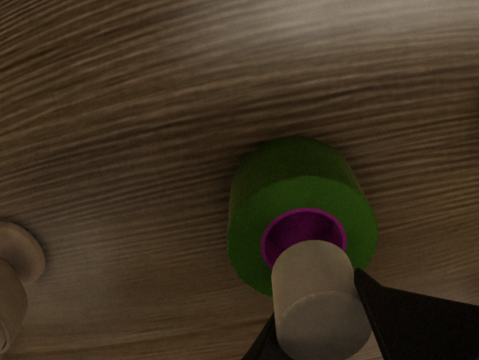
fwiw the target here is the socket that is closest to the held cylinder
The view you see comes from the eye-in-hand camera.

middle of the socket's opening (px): (304, 245)
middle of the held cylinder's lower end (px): (312, 275)
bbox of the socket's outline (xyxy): [264, 211, 342, 276]
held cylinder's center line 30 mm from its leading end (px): (325, 331)
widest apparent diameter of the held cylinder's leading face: 81 px
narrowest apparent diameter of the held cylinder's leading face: 68 px
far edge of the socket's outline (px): (310, 275)
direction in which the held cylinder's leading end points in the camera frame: [-0.08, -0.40, 0.91]
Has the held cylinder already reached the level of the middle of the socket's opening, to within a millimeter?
no
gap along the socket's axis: 17.4 mm
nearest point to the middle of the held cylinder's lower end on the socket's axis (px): (310, 274)
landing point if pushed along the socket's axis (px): (305, 246)
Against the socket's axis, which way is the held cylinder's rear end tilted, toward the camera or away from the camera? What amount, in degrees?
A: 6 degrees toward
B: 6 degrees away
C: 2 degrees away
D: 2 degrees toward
A
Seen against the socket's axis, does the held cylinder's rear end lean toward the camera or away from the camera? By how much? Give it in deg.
toward, 6 degrees
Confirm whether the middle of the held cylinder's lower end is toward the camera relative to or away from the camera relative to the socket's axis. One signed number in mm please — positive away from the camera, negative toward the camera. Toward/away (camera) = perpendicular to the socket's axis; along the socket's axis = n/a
0.6
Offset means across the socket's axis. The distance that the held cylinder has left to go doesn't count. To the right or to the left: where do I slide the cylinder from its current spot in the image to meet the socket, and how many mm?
To the left, 0.6 mm
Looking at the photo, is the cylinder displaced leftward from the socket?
No
